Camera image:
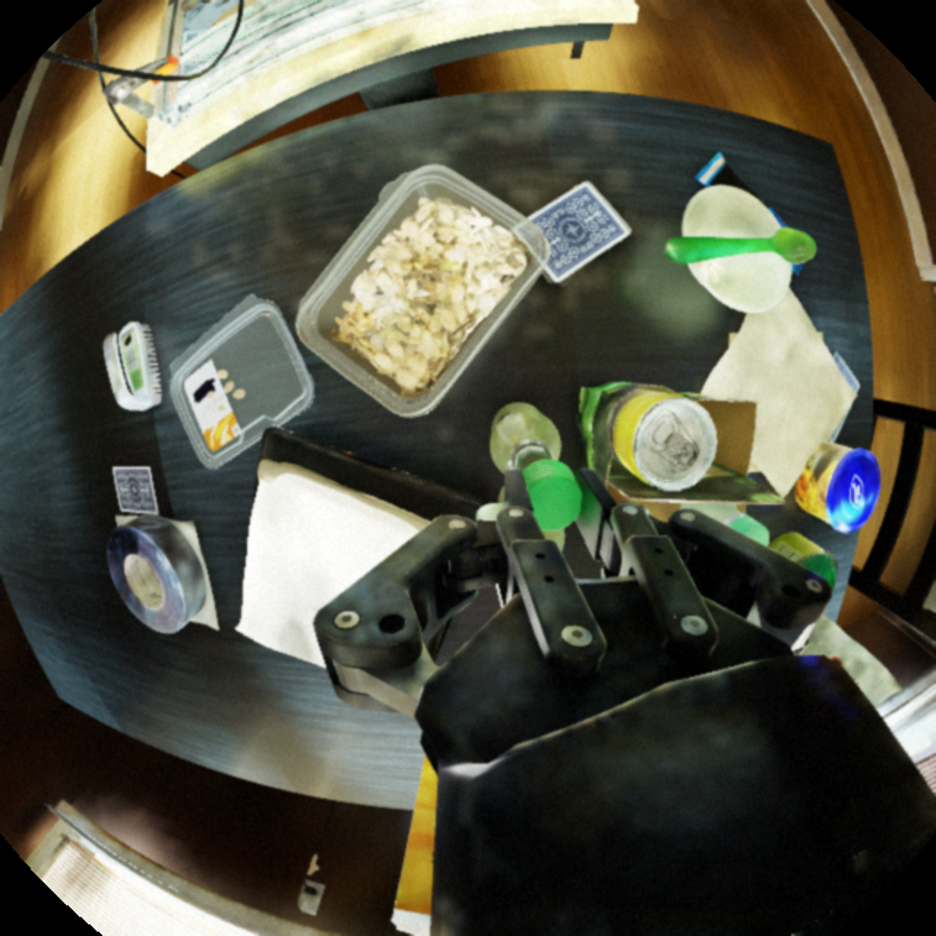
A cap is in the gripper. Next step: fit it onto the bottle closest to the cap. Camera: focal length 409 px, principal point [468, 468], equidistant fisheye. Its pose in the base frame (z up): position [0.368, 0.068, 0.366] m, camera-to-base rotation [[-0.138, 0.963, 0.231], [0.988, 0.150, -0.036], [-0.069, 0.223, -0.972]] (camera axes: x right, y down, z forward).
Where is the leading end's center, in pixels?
[545, 485]
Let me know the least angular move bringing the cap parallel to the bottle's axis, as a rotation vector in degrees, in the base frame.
[5, -9, 0]
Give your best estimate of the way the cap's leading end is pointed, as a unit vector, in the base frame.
[-0.16, -0.09, -0.98]
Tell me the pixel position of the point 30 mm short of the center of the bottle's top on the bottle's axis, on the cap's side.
[540, 484]
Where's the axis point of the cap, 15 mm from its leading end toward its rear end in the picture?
[551, 501]
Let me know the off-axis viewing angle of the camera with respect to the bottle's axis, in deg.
14°
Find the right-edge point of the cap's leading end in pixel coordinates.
[573, 485]
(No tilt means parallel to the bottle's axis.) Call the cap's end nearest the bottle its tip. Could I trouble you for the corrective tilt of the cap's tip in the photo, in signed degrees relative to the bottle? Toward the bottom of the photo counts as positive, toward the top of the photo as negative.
+10°
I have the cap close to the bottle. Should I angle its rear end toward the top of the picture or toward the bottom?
Top
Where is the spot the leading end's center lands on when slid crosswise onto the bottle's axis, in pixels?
[541, 487]
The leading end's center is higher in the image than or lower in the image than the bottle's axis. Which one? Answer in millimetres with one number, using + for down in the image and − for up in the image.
-1
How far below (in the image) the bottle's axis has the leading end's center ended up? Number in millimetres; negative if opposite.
-1
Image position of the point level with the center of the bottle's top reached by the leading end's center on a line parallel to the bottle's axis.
[537, 467]
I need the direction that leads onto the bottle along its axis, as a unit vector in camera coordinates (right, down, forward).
[0.07, -0.22, 0.97]
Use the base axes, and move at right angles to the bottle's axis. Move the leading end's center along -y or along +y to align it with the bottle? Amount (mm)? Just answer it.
-y, 1 mm
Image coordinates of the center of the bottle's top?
[534, 469]
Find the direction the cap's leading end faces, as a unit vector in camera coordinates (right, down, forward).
[0.00, -0.39, 0.92]
